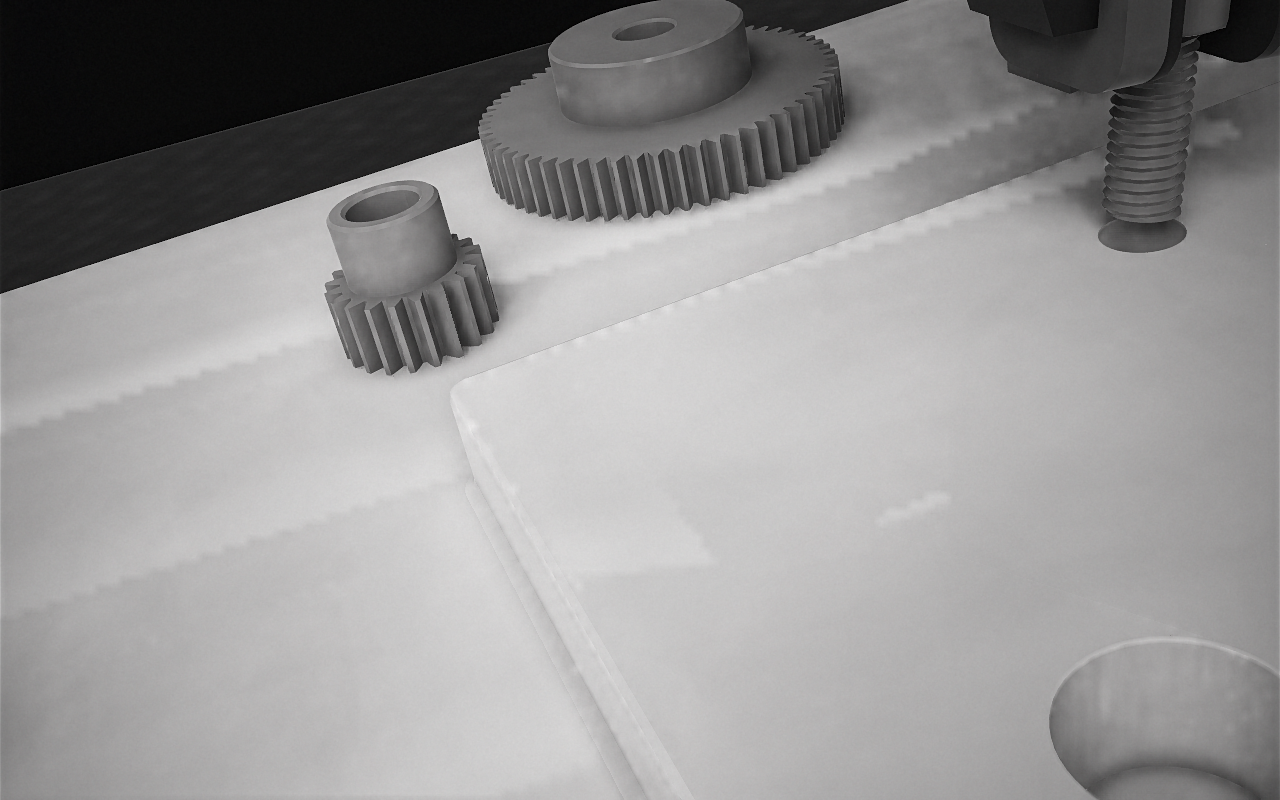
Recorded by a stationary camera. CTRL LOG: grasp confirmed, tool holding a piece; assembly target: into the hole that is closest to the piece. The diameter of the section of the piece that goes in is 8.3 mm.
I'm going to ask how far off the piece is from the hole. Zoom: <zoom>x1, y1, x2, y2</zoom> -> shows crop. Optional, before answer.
<zoom>1000, 10, 1280, 290</zoom>
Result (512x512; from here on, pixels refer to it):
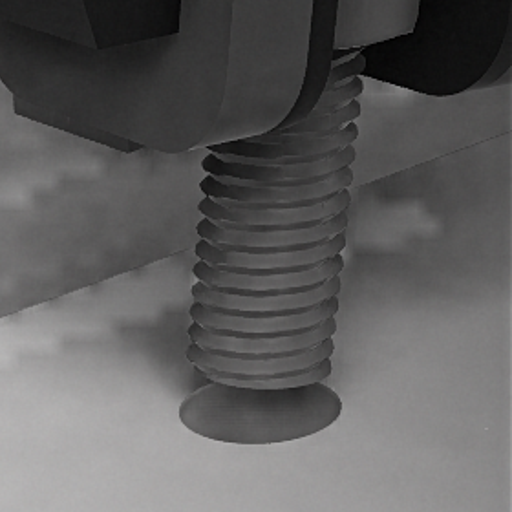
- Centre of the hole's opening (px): (259, 406)
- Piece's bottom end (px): (257, 365)
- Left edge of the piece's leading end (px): (184, 363)
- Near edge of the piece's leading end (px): (258, 391)
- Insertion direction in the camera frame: [0.19, 0.83, 0.52]
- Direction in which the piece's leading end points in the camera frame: [0.09, 0.88, 0.47]
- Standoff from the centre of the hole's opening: 3 mm
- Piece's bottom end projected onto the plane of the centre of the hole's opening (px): (257, 403)
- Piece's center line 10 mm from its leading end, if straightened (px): (257, 208)

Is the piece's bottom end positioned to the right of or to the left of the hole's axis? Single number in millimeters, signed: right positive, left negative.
0

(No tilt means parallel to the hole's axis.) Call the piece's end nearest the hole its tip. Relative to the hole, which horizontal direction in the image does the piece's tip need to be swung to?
Right

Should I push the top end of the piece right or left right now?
Left

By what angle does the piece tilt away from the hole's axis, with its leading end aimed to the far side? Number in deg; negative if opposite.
-5

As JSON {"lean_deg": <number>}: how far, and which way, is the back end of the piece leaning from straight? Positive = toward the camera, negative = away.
{"lean_deg": -5}

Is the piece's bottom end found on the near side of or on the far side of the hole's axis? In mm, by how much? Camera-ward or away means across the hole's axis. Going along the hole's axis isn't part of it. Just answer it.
0 mm
